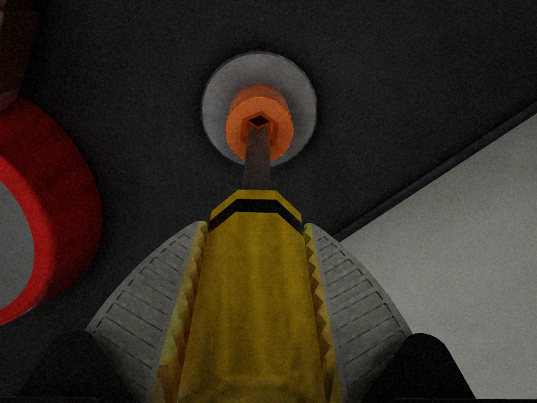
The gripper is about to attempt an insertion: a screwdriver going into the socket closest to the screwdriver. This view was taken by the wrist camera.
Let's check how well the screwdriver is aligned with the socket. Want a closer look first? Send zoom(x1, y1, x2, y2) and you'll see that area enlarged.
zoom(210, 90, 310, 190)
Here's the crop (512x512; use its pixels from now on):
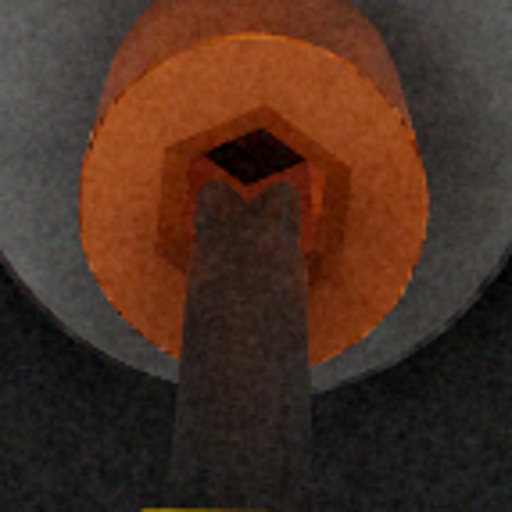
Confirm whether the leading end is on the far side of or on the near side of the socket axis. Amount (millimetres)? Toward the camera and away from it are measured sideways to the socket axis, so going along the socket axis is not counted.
0 mm
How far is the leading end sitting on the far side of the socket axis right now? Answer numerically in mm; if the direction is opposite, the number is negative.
0
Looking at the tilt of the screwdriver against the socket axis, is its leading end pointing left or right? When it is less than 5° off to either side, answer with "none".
none
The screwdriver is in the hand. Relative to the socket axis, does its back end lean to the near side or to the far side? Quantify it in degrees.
far side, 7°
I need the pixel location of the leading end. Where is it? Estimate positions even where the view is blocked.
[248, 219]
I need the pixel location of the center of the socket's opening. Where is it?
[253, 211]
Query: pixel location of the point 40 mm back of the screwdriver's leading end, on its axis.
[242, 468]
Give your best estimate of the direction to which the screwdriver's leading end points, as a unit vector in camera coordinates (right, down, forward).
[-0.01, -0.53, 0.85]
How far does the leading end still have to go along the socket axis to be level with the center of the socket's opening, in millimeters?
2 mm
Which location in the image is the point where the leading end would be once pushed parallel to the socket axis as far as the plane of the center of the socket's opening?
[248, 212]
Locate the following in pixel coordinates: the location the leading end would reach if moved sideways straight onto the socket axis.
[253, 217]
